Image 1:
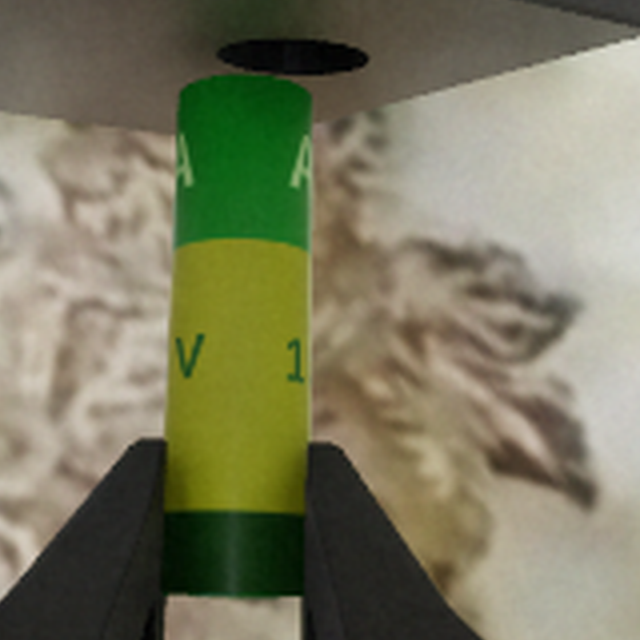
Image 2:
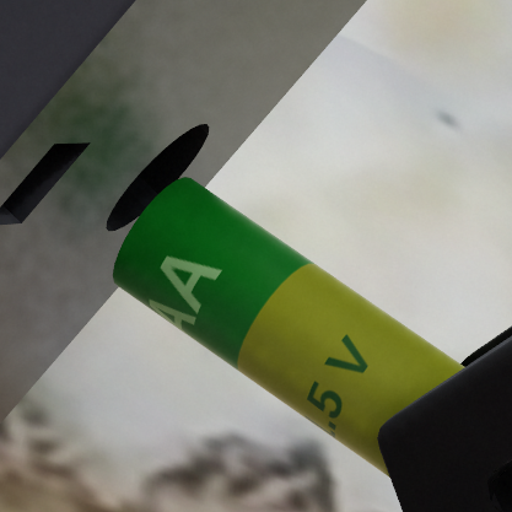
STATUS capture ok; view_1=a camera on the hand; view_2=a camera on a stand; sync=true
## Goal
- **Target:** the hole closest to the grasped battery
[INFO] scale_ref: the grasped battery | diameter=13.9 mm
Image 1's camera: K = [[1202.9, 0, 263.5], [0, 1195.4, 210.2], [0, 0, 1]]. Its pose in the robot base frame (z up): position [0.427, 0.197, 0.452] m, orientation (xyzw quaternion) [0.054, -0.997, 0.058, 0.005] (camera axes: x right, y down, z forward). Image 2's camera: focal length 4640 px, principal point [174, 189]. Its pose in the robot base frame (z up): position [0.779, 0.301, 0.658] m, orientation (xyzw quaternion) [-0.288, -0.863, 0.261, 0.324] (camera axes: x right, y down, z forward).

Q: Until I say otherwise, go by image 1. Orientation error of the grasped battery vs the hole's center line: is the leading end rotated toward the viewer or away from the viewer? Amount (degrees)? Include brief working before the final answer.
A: If it were straight, the grasped battery would be seen about 78° from end-on
It's seen about 67° from end-on
Its tail end leans 78 - 67 = 11° toward the viewer, so its leading end points away from the viewer
=> 11° away

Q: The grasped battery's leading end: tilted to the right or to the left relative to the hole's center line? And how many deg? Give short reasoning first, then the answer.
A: Leading end at [246, 88]
50 mm back along its center line: [233, 591]
If it were straight, that would be at [225, 581]
The difference has a component of 9.3 px to the right
At about 10.52 px/mm, that's 9.3 / 10.52 = 0.9 mm
Its tail end leans asin(0.9 / 50) = 1° that way, so its leading end points to the left
=> 1° left

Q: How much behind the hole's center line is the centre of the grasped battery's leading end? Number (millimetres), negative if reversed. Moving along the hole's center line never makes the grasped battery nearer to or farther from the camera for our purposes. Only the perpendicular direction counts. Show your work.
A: Image 1: leading end at [246, 88], hole at [293, 58]
Image 2: leading end at [143, 224], hole at [157, 177]
Let g be the gap along the axis, d the offset away from image 1's camera, and s the offset to the right in image 1
s ≈ -4.7 mm
In image 1 it looks 3.3 mm out along the axis: 0.97 g + 0.24 d = 3.3
In image 2 it looks 4.7 mm across the axis (down is positive): 0.73 d - 0.68 s = 4.7
Solving: g = 2.9 mm, d = 2.1 mm
=> +2.1

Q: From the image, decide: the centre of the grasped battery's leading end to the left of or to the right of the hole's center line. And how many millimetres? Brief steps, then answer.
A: Leading end at [246, 88], hole at [293, 58]
Gap along the axis ≈ 2.9 mm
Pushed straight in, it lands at [247, 61]
Its miss has a component of 45.6 px to the left
Scale that way ≈ 9.7 px/mm
Offset = 45.6 / 9.7 = 4.7 mm
=> 4.7 mm left

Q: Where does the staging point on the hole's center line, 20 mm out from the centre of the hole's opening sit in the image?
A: [286, 251]

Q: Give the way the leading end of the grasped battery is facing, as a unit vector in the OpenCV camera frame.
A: [0.02, -0.95, 0.30]

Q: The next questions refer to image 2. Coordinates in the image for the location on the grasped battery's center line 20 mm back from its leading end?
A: [290, 327]

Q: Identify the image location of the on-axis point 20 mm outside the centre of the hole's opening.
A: [290, 304]

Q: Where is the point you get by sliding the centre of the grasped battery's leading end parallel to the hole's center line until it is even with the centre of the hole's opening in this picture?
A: [124, 206]
